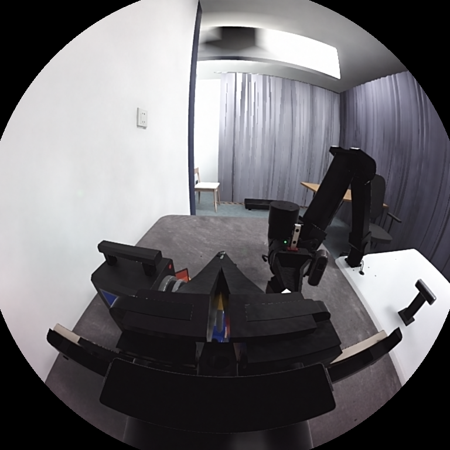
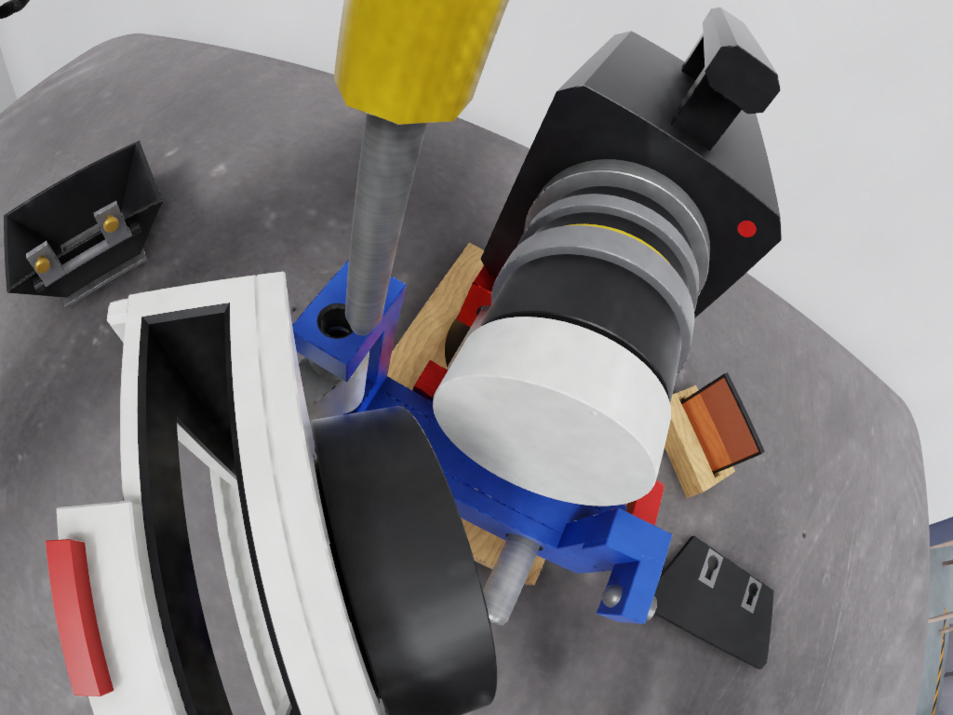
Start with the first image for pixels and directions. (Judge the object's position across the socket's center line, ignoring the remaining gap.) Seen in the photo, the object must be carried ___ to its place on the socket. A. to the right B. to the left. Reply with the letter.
B
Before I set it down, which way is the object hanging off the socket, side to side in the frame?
Right
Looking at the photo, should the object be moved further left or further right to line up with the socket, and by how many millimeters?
Further left, 6.0 mm
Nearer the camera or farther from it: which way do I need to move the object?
Nearer the camera.
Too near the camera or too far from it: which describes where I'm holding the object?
Too far from it.
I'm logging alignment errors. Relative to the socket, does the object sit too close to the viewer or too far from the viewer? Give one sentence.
It sits too far from the viewer.
